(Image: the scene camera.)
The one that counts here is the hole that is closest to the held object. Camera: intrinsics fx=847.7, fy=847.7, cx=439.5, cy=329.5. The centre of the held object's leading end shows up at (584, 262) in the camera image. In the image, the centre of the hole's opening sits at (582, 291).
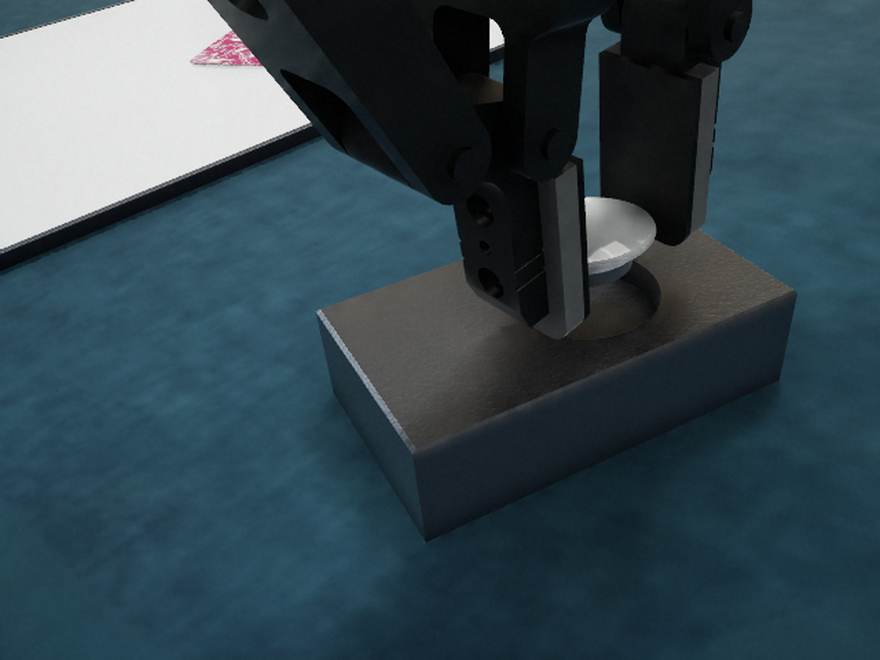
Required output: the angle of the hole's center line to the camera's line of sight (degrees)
54.6°
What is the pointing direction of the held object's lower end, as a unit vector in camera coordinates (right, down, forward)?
[0.15, 0.82, 0.56]
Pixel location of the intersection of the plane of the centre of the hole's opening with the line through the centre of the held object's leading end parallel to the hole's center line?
(583, 298)
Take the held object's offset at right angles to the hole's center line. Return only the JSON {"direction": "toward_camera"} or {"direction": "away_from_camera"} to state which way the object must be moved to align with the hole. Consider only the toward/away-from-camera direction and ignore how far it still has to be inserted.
{"direction": "away_from_camera"}
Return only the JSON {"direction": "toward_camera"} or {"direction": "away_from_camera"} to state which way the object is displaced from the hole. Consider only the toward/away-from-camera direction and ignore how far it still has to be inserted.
{"direction": "toward_camera"}
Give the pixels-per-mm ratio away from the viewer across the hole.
2.7
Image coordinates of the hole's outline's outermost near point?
(581, 339)
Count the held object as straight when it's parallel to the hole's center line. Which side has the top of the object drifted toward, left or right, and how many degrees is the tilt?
Left, 3.9°
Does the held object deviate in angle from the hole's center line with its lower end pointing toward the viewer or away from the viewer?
Toward
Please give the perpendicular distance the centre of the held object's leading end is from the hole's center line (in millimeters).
3 mm
